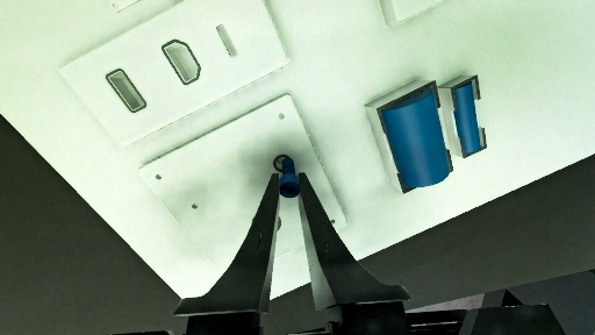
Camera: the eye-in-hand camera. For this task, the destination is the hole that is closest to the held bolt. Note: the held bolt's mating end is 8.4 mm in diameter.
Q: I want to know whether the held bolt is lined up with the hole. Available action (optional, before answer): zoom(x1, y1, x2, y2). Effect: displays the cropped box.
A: zoom(240, 110, 360, 230)
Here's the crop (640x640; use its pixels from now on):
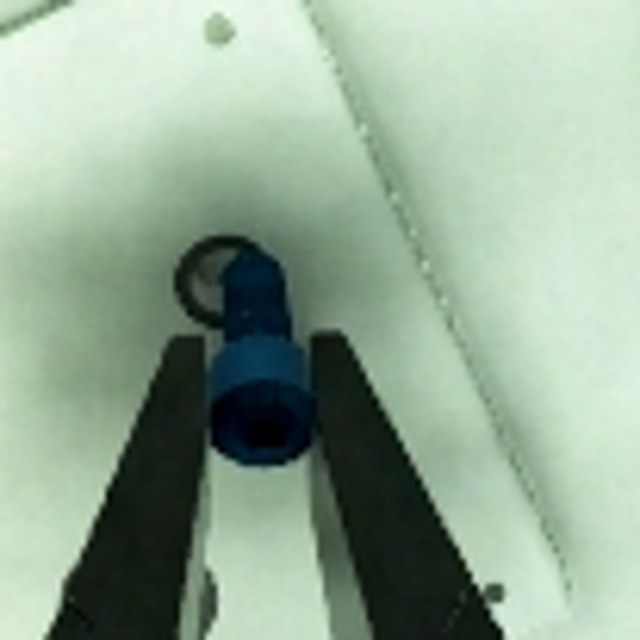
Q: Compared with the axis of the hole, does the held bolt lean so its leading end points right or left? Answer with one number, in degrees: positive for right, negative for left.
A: 5
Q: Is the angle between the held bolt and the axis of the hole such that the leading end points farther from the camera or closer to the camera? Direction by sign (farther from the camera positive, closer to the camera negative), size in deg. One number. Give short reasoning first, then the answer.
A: Leading end at [252, 277]
20 mm back along its center line: [258, 374]
If it were straight, that would be at [266, 336]
The difference has a component of 37.4 px farther from the camera
At about 8.17 px/mm, that's 37.4 / 8.17 = 4.6 mm
Its back end leans asin(4.6 / 20) = 13° that way, so its leading end points closer to the camera
Answer: -13
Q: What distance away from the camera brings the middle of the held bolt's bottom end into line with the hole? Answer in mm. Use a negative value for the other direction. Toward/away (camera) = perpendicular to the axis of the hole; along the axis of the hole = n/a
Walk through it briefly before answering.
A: Leading end at [252, 277], hole at [225, 282]
Gap along the axis ≈ 2.0 mm
Pushed straight in, it lands at [251, 272]
Its miss has a component of 5.0 px closer to the camera
Scale that way ≈ 7.33 px/mm
Offset = 5.0 / 7.33 = 0.7 mm
Answer: 0.7
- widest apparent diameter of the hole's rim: 68 px
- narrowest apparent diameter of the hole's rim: 64 px
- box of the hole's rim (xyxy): [190, 250, 258, 314]
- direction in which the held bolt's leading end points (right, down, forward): [-0.07, -0.56, 0.82]
